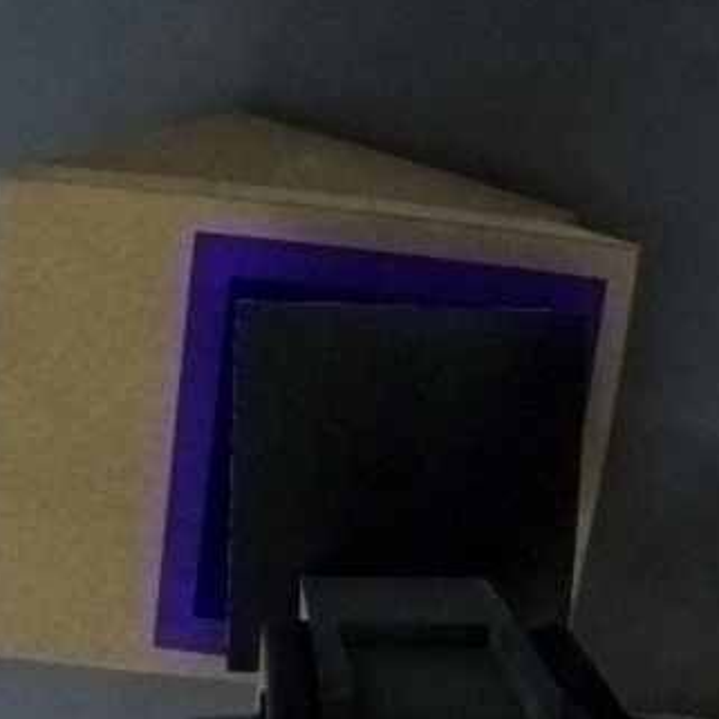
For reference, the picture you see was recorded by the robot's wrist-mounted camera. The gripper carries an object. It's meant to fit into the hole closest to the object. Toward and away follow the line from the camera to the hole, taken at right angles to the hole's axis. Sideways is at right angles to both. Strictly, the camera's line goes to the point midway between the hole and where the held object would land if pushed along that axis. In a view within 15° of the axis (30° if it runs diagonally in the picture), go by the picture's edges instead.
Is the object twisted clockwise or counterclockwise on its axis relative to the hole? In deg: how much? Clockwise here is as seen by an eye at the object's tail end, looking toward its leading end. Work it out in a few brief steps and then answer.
Across its leading end, its midline runs from (231, 484) to (570, 489)
Matched to the hole, that would run from (232, 470) to (569, 503)
So it's rolled about 5° counterclockwise
Final answer: counterclockwise, 5 degrees
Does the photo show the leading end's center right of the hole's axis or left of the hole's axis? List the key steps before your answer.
Leading end at (405, 487), hole at (378, 470)
Gap along the axis ≈ 14.2 mm
Pushed straight in, it lands at (391, 463)
Its miss has a component of 14.4 px right
Scale that way ≈ 5.6 px/mm
Offset = 14.4 / 5.6 = 2.6 mm
Final answer: right
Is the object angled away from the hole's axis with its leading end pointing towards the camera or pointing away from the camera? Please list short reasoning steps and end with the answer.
If it were straight, the object would be seen about 21° from end-on
It's seen about 17° from end-on
Its tail end leans 21 - 17 = 4° towards the camera, so its leading end points away from the camera
Final answer: away
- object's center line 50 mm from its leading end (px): (463, 586)
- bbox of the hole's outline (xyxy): [192, 275, 567, 642]
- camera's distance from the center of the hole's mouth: 20.7 cm
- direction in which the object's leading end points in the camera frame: [0.03, -0.16, 0.99]
